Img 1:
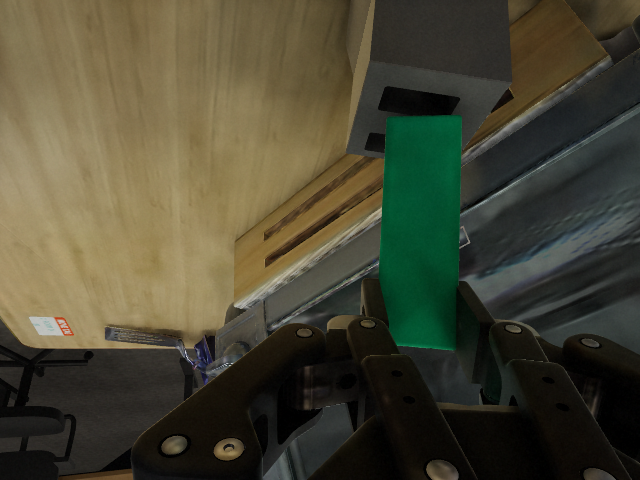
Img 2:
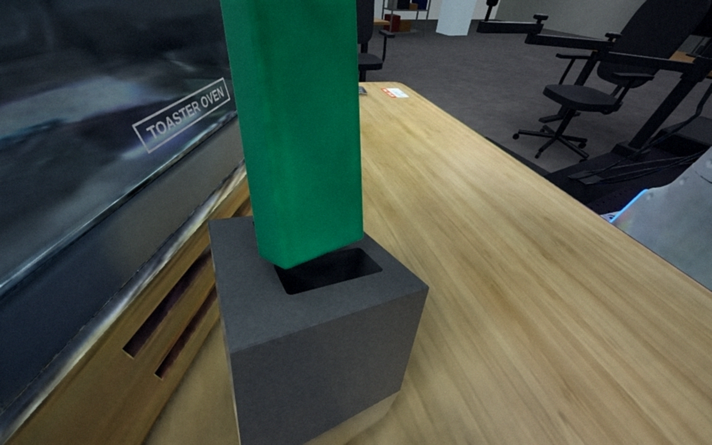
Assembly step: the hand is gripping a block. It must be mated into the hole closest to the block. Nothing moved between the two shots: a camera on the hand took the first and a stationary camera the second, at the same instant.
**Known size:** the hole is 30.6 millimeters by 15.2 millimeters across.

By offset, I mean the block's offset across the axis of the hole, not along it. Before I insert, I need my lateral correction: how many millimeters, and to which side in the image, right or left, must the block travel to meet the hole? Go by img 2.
5 mm, right
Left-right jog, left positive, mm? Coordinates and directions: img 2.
-5 mm
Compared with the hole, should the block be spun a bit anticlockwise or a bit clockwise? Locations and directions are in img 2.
clockwise
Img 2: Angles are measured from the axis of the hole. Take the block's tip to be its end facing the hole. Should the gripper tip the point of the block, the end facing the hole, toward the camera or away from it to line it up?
Away from it
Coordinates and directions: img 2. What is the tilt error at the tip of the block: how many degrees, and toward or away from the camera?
9° toward the camera
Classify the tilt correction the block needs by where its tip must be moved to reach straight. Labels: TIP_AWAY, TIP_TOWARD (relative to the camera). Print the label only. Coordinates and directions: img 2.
TIP_AWAY
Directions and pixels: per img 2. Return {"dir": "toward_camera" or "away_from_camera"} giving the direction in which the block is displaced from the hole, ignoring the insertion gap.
{"dir": "away_from_camera"}
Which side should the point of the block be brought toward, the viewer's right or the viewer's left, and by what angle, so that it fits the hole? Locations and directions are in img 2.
The viewer's left, 8°
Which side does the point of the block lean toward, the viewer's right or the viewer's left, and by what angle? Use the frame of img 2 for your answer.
The viewer's right, 8°
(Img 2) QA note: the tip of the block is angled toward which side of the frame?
Right
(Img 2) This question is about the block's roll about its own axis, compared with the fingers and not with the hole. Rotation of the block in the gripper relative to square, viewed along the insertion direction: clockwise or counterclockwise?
Counterclockwise
